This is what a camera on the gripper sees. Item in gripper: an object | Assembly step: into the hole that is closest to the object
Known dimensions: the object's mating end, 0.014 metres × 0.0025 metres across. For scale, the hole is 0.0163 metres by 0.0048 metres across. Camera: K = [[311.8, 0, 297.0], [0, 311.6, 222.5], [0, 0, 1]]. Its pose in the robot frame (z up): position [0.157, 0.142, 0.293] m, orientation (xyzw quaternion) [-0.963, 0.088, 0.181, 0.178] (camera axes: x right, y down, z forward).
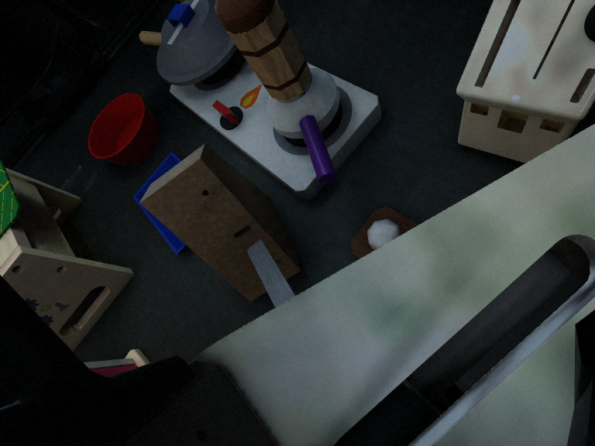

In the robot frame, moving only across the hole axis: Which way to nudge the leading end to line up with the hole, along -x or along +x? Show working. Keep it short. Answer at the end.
Move right ≈ -8.5 mm, along [0.86, -0.01, -0.50]
Move farther from the camera ≈ 8.4 mm, along [-0.41, -0.60, -0.69]
x: -8.5 × 0.86 + 8.4 × -0.41 = -10.8 mm
Answer: -x
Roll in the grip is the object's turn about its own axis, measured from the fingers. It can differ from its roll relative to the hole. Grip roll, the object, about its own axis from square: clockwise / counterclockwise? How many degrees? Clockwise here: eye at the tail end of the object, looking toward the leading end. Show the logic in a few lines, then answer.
Across its leading end, its midline runs from (247, 250) to (260, 239)
Square in the fingers, that would run from (247, 250) to (260, 239)
So it's rolled about 0°
Answer: 0°
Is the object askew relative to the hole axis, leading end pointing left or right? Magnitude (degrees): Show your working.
Leading end at (253, 244)
50 mm back along its center line: (277, 286)
If it were straight, that would be at (256, 290)
The difference has a component of 20.5 px right
At about 1.64 px/mm, that's 20.5 / 1.64 = 12.5 mm
Its tail end leans asin(12.5 / 50) = 14° that way, so its leading end points left
Answer: left, 14°
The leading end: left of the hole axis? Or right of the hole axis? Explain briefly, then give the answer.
Leading end at (253, 244), hole at (242, 231)
Gap along the axis ≈ 32.3 mm
Pushed straight in, it lands at (252, 222)
Its miss has a component of 10.3 px right
Scale that way ≈ 1.21 px/mm
Offset = 10.3 / 1.21 = 8.5 mm
Answer: right
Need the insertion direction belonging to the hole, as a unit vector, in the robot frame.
[-0.29, 0.80, -0.53]
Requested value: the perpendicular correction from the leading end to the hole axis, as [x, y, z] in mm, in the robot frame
[-10.8, -5.0, -1.5]
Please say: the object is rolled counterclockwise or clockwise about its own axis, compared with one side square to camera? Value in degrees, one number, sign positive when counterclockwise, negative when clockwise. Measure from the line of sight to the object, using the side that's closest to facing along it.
+14
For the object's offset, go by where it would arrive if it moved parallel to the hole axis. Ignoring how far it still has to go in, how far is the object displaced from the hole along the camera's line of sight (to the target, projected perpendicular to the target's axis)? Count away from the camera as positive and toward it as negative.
-8.4 mm
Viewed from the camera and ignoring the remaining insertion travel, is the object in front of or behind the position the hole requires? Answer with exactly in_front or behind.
in_front
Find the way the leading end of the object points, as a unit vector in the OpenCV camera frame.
[-0.40, -0.46, 0.79]
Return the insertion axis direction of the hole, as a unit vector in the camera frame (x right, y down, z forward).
[-0.15, -0.50, 0.85]
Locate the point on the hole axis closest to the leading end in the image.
(242, 254)
